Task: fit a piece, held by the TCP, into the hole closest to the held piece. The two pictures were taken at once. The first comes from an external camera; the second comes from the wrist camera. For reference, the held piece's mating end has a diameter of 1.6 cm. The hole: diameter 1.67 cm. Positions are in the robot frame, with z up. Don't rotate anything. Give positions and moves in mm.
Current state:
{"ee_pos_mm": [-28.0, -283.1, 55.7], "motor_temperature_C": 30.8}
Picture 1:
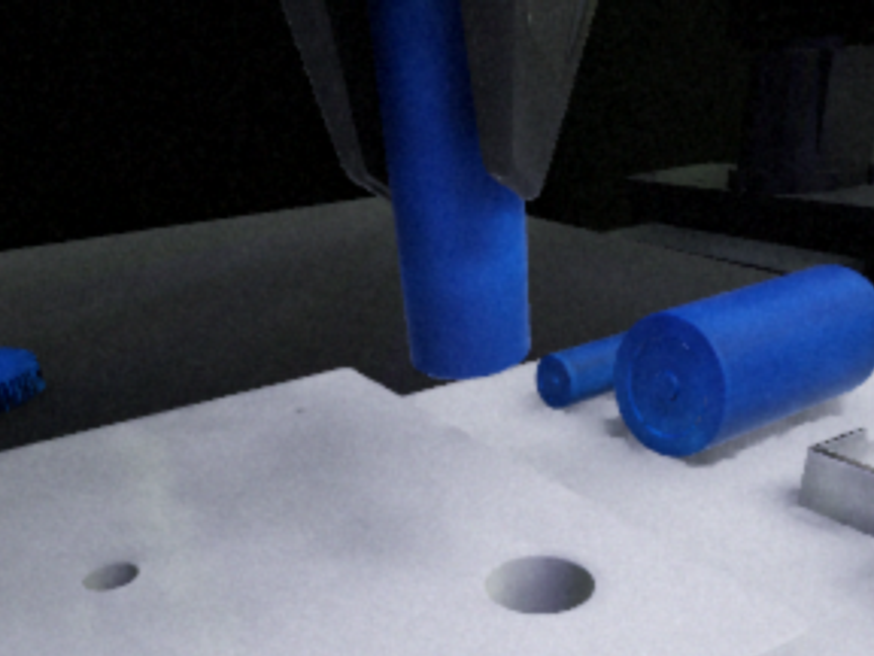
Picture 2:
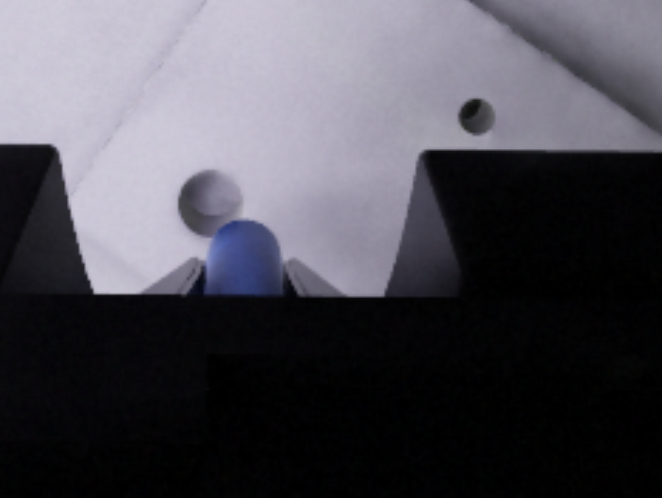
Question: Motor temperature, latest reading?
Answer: 30.8 C
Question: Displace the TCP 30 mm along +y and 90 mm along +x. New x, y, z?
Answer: [62.0, -253.1, 55.7]
